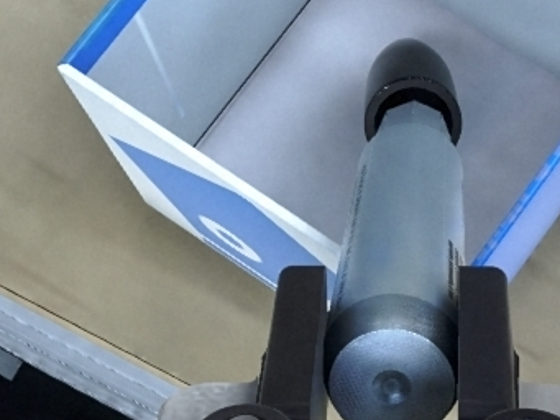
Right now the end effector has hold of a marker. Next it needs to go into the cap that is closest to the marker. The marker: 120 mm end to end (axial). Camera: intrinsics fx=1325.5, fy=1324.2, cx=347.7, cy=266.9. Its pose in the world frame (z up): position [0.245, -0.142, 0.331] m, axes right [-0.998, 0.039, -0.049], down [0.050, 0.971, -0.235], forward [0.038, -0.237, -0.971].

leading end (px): (413, 137)
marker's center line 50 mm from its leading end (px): (405, 217)
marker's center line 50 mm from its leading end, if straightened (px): (421, 224)
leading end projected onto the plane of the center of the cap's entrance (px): (412, 124)
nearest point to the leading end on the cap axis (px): (414, 137)
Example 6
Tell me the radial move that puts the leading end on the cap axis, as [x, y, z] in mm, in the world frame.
[-0.3, 0.1, -0.1]
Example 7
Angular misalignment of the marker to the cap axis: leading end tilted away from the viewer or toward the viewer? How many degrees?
away, 2°
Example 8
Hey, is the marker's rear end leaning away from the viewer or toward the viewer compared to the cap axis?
toward
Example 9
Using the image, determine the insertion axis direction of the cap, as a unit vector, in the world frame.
[0.00, -0.61, -0.79]
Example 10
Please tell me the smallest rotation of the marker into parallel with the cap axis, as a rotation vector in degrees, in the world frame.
[-2, -3, 2]
